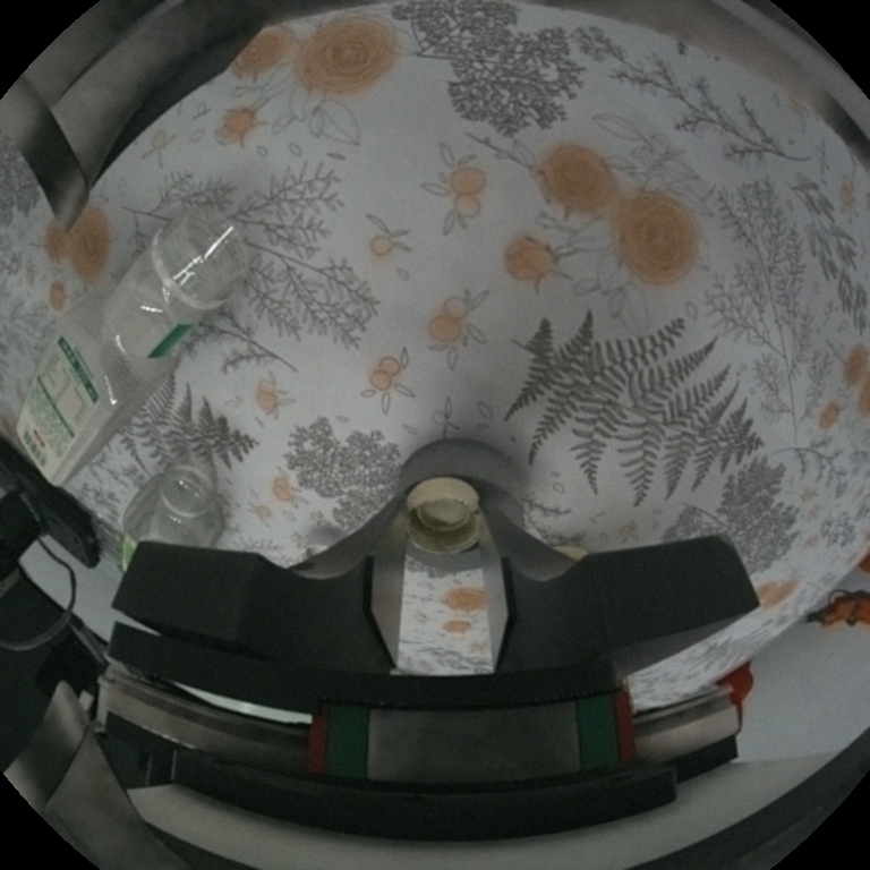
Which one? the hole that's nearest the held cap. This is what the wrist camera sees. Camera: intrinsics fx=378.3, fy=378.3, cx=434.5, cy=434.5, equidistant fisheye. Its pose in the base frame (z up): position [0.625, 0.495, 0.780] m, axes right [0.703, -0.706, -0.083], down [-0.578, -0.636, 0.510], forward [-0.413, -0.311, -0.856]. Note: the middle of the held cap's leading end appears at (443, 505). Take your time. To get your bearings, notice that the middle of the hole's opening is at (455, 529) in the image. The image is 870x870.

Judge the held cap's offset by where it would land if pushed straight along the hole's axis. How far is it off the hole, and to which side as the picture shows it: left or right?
6.0 mm to the left
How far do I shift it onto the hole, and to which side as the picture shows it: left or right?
6.0 mm to the right
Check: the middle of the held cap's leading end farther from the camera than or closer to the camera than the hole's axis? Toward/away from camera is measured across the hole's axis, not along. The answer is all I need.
closer
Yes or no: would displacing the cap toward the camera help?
No
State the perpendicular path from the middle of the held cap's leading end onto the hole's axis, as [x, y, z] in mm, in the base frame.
[-9.8, -17.3, 0.0]
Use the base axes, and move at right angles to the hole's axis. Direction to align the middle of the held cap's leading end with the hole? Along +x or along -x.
-x
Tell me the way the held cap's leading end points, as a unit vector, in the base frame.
[-0.04, 0.04, -1.00]
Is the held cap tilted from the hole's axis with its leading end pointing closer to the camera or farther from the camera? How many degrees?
0°
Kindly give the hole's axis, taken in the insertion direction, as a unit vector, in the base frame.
[0.00, 0.00, -1.00]
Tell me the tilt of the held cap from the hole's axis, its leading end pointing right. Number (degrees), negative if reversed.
-3
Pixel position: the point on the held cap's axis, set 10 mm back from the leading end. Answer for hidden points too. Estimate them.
(443, 522)
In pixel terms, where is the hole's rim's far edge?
(453, 553)
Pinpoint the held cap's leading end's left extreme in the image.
(407, 504)
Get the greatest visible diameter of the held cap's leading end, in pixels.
73 px
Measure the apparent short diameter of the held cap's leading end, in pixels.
54 px
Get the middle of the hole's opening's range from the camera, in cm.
17.5 cm
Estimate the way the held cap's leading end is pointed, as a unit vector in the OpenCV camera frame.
[0.03, -0.51, 0.86]
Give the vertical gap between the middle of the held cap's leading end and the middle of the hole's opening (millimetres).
5.5 mm
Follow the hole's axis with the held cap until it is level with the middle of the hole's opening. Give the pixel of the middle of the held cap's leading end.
(444, 497)
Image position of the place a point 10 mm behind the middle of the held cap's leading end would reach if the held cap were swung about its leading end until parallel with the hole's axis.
(441, 522)
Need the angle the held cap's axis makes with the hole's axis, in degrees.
3°
